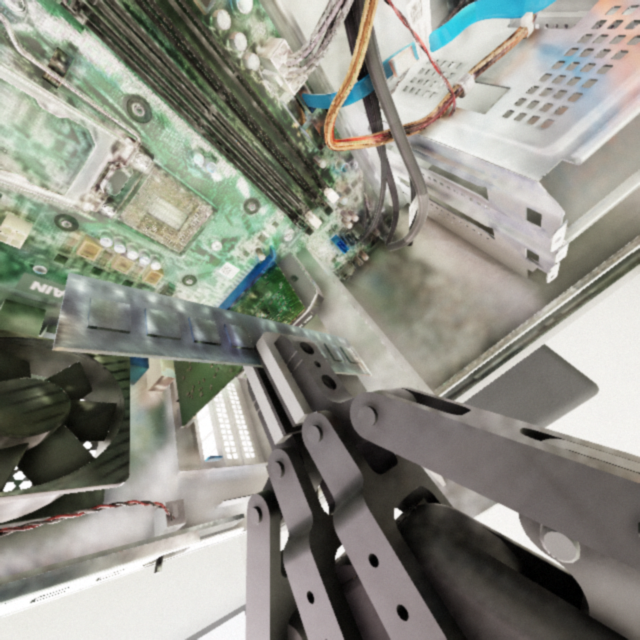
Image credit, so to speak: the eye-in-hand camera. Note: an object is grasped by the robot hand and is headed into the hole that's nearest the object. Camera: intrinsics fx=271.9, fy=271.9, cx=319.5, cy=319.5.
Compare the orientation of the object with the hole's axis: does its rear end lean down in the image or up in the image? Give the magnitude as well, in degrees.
down, 10°
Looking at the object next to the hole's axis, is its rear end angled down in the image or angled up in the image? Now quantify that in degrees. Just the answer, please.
down, 10°
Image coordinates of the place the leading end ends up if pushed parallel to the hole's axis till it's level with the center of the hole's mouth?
[361, 358]
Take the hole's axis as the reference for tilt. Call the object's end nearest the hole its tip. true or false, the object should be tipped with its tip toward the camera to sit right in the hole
false
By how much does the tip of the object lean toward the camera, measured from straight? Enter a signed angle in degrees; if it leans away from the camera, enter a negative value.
4°
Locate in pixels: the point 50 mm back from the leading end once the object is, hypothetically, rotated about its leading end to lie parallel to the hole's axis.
[309, 331]
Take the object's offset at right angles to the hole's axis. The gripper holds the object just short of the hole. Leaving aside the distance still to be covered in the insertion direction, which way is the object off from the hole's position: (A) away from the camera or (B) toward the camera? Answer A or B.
B
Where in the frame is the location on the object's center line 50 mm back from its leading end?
[297, 346]
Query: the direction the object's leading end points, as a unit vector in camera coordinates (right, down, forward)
[0.68, 0.19, 0.71]
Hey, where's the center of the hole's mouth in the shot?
[355, 356]
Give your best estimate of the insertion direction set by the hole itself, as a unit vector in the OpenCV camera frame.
[0.56, 0.33, 0.76]
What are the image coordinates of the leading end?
[357, 356]
